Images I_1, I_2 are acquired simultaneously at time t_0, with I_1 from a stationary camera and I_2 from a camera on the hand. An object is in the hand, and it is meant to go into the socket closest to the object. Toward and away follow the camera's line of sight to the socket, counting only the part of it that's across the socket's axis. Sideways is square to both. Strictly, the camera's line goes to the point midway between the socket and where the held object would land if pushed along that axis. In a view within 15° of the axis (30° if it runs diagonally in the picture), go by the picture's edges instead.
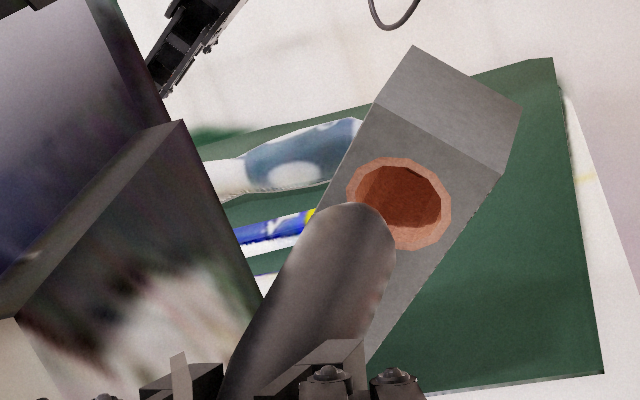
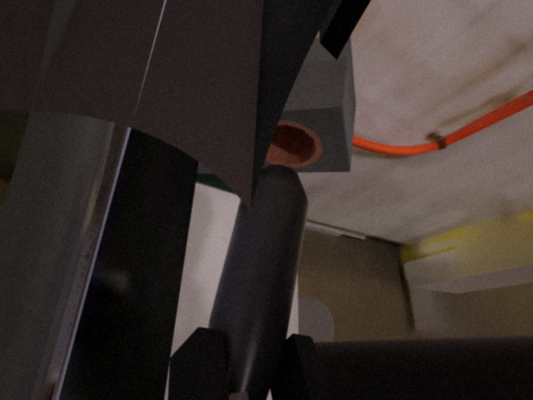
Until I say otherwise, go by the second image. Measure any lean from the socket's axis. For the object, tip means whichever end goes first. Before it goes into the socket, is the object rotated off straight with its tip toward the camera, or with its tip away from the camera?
It's rotated with its tip toward the camera.
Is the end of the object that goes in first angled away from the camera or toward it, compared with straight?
toward
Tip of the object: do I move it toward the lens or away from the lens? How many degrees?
Away from the lens, 1.8°
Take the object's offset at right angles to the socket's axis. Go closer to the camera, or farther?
Farther.
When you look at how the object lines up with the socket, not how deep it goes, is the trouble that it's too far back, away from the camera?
No
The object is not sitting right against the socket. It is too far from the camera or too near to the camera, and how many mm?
Too near to the camera, by 7.1 mm.
